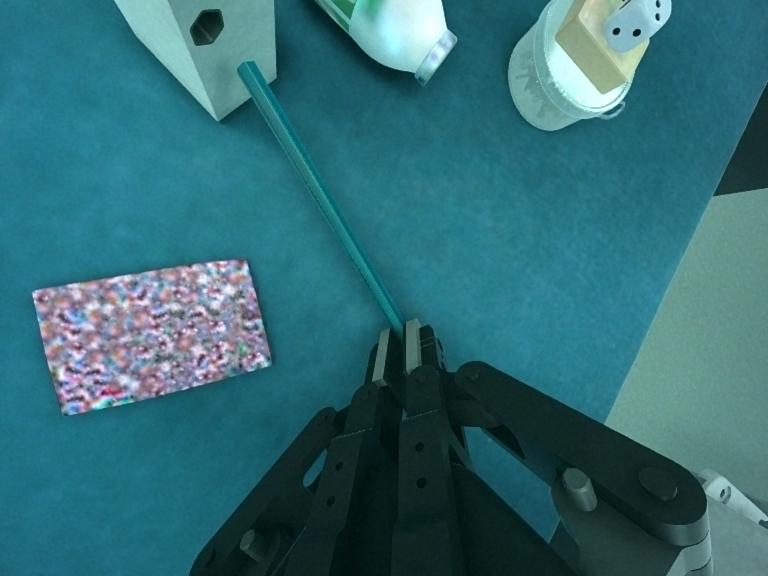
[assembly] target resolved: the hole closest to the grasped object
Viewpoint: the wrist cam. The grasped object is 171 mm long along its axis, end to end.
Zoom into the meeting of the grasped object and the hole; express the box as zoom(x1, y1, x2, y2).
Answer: zoom(170, 0, 350, 180)
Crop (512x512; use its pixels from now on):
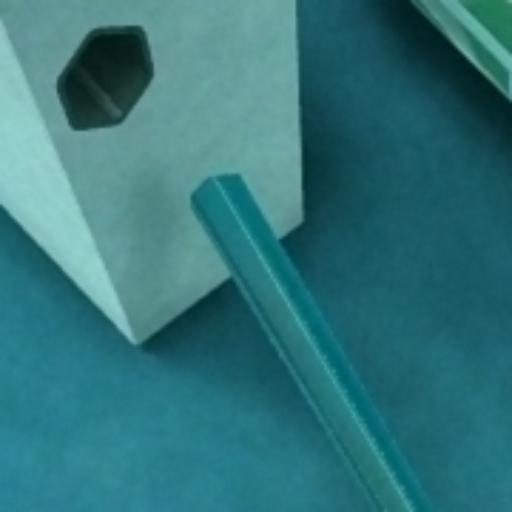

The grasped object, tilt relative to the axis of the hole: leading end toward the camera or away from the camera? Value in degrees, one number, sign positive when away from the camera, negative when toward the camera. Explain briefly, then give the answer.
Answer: If it were straight, the grasped object would be seen about 64° from end-on
It's seen about 71° from end-on
Its tail end leans 71 - 64 = 7° away from the camera, so its leading end points toward the camera
=> -7

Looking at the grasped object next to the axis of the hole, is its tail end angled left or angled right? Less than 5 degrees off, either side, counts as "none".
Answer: left

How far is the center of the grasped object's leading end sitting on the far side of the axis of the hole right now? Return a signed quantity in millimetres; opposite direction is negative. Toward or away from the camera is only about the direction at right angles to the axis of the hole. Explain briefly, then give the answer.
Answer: Leading end at [213, 187], hole at [107, 79]
Gap along the axis ≈ 9.9 mm
Pushed straight in, it lands at [146, 110]
Its miss has a component of 49.9 px away from the camera
Scale that way ≈ 6.51 px/mm
Offset = 49.9 / 6.51 = 7.7 mm
=> 7.7

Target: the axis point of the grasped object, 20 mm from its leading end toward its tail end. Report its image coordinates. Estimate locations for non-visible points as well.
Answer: [313, 356]

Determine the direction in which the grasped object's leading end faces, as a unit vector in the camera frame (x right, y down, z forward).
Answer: [-0.46, -0.80, -0.38]

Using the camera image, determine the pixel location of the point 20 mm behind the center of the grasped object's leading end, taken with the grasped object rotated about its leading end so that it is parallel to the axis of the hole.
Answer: [337, 330]
